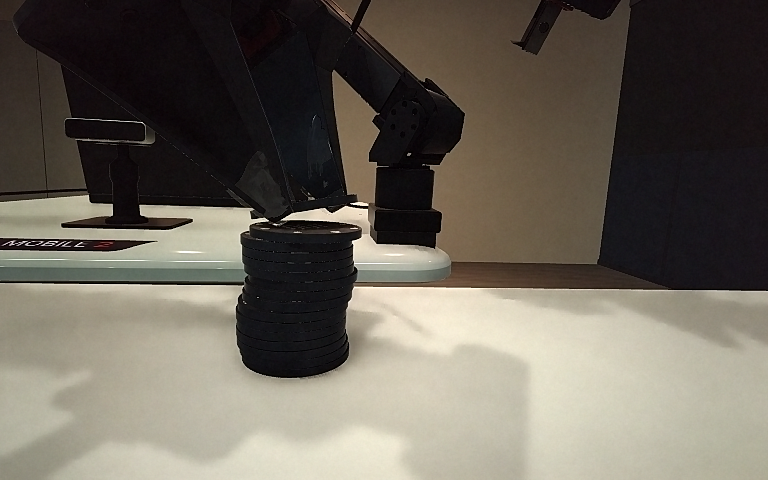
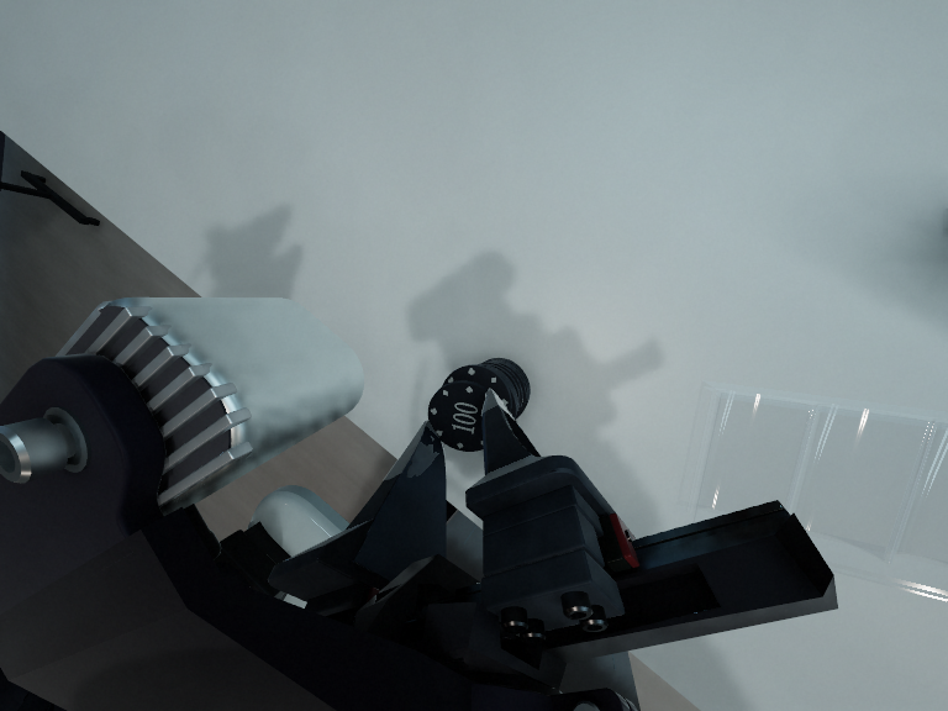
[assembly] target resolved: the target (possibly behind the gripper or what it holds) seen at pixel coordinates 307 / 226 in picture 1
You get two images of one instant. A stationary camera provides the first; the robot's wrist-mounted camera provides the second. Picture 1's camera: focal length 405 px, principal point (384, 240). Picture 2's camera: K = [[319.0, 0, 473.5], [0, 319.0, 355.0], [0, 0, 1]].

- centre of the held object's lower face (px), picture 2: (465, 415)
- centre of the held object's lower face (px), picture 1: (306, 210)
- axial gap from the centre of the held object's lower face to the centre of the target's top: 4.9 mm
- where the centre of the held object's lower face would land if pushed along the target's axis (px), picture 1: (305, 224)
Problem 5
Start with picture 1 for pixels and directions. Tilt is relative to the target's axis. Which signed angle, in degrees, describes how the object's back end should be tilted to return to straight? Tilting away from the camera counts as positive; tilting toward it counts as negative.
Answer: -5°
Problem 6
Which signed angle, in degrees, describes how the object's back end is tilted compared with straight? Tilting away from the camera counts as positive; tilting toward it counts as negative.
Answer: +5°
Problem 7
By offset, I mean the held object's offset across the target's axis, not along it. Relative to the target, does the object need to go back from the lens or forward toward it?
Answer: Forward toward the lens, 6.5 mm.
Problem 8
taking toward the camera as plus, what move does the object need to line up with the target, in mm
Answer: +6.5 mm
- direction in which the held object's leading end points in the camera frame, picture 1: [0.16, 0.98, 0.10]
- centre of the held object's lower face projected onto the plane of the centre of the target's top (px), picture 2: (469, 412)
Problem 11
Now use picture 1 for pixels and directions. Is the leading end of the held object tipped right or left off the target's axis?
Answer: right
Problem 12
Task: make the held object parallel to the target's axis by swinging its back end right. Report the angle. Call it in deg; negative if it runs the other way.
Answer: 11
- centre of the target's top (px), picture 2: (474, 402)
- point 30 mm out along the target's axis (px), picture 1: (308, 138)
